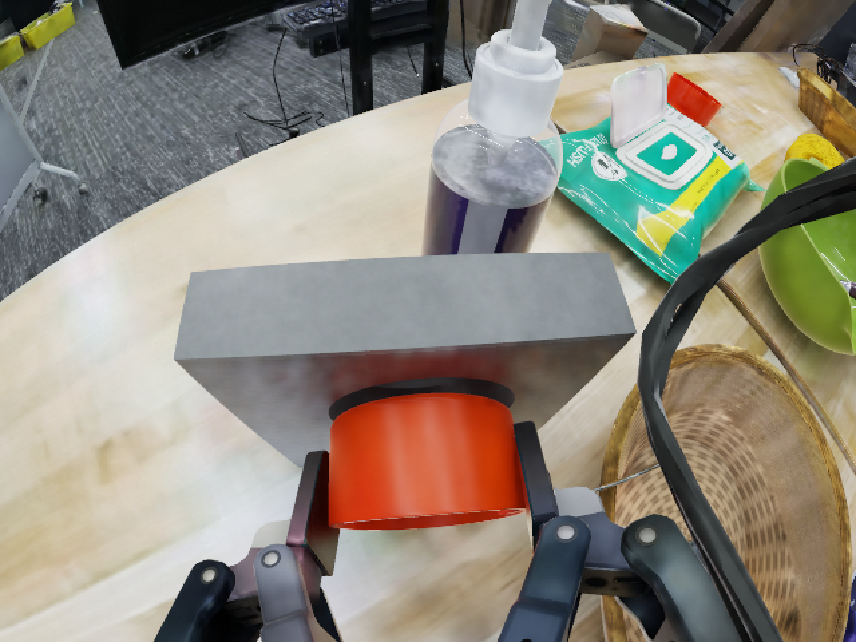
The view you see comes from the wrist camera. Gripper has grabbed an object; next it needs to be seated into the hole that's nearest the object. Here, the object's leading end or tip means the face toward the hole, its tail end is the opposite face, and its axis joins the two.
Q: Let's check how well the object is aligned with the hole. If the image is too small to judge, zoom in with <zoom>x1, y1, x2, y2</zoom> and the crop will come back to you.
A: <zoom>250, 322, 570, 642</zoom>
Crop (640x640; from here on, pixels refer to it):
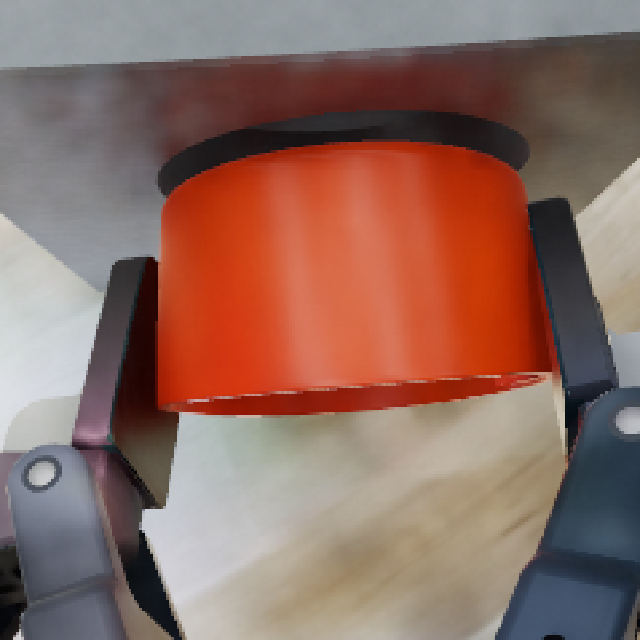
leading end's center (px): (342, 200)
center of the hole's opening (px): (344, 179)
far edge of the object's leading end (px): (346, 243)
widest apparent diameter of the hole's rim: 373 px
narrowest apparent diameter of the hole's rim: 111 px
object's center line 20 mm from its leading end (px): (352, 318)
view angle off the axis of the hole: 73°
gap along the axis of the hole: 3 mm
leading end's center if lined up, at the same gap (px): (346, 199)
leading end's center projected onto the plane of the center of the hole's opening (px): (340, 180)
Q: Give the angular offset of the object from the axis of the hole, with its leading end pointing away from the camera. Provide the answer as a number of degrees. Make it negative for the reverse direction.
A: 1
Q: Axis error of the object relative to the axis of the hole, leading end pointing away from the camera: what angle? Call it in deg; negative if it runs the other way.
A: 1
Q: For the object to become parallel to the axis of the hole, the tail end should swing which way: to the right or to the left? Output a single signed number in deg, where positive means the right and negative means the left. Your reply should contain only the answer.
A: 0
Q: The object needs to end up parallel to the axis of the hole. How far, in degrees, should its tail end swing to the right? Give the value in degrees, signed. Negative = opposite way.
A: 0
